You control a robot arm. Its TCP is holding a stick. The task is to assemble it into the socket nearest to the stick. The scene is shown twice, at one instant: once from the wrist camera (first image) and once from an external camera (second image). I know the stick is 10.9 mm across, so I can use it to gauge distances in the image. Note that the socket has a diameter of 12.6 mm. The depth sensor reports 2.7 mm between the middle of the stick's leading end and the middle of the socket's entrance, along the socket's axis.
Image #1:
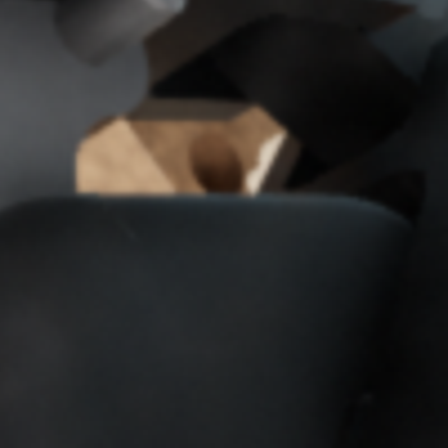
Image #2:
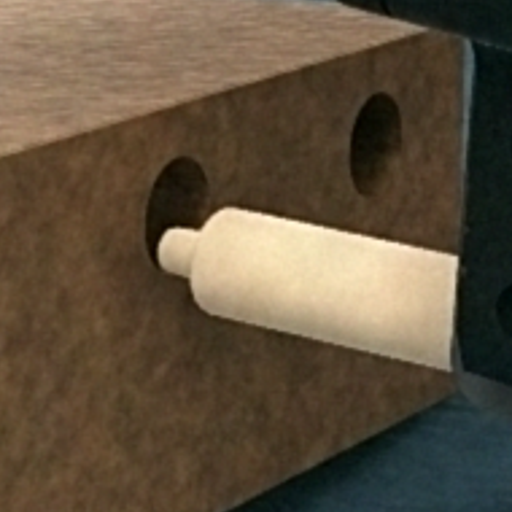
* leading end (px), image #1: (253, 185)
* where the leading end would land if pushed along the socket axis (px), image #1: (242, 190)
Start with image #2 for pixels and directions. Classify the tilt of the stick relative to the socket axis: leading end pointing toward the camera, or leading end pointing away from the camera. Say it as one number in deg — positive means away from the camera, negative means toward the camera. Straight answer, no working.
0
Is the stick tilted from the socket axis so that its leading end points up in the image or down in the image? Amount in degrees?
3° up
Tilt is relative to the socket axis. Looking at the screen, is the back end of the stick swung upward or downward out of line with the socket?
downward
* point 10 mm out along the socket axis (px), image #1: (256, 144)
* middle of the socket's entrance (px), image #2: (177, 215)
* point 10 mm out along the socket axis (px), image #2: (258, 228)
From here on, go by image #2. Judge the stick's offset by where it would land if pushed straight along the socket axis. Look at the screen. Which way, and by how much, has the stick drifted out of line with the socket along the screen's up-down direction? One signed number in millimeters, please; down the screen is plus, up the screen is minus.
+3.5 mm
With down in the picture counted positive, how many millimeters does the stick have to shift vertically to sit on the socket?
-3.5 mm
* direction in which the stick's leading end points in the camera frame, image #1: [-0.68, 0.40, 0.61]
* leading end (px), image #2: (166, 248)
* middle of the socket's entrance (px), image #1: (216, 166)
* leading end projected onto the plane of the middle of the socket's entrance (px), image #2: (144, 244)
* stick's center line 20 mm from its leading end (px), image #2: (332, 286)
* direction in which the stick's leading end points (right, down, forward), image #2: [-0.84, -0.16, 0.52]
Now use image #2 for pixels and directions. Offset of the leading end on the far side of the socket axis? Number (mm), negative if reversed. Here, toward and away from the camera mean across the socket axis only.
-5.5
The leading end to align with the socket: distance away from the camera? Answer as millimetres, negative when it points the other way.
5.5
